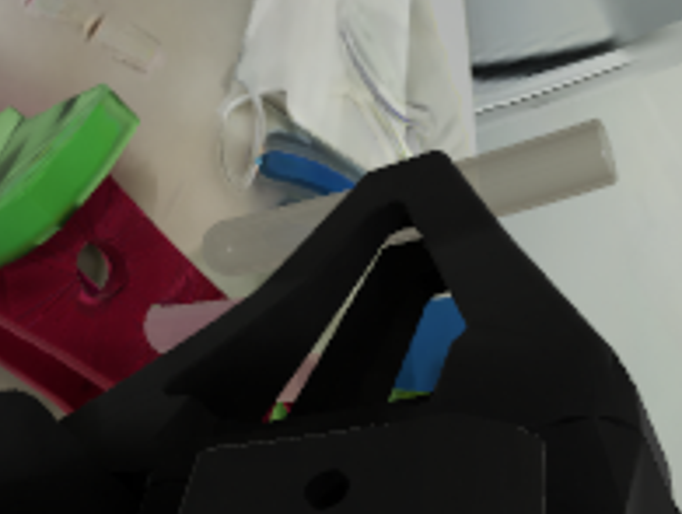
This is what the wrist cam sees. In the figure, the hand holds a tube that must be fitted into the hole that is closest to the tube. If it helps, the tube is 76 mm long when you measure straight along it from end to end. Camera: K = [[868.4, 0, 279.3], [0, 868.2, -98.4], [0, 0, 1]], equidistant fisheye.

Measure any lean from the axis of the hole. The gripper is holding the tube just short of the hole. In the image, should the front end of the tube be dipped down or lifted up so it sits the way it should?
up
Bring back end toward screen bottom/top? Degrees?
Toward screen bottom, 1.5°
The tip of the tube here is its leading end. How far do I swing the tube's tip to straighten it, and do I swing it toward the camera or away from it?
19.2°, away from the camera
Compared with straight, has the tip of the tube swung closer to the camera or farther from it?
closer
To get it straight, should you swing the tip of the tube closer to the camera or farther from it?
farther
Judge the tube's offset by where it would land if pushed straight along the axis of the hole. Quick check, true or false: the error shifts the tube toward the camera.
False
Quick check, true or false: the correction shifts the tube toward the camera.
True
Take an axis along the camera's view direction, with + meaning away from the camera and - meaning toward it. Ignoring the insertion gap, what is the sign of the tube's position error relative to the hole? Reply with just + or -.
+
